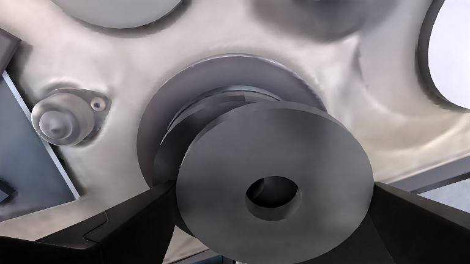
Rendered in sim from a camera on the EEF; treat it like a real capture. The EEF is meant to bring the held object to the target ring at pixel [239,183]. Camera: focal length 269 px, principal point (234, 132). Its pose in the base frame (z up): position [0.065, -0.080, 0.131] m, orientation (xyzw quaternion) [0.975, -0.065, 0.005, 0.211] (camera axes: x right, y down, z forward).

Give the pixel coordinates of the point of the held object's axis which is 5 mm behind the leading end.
(272, 195)
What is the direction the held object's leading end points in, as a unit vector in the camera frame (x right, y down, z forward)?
[0.02, -0.43, 0.90]
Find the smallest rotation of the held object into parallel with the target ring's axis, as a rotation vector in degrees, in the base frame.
[-1, 4, 0]
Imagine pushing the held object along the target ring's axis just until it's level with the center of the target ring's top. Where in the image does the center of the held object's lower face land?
(268, 177)
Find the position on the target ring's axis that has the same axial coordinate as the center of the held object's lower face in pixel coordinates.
(240, 193)
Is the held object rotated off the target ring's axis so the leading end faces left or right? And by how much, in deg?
right, 4 deg
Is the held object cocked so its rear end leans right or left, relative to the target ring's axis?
left
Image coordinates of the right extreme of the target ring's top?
(325, 168)
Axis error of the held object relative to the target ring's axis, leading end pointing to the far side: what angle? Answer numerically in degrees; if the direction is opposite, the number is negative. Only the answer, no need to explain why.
-1
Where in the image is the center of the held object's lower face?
(271, 187)
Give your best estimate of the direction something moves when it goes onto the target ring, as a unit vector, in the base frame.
[0.00, 0.00, -1.00]
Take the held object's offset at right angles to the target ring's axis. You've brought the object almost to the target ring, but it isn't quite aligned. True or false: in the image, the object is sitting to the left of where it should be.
False
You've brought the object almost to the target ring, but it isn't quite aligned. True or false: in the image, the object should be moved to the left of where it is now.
True
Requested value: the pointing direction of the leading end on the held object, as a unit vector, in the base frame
[0.06, 0.02, -1.00]
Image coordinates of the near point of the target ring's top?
(222, 101)
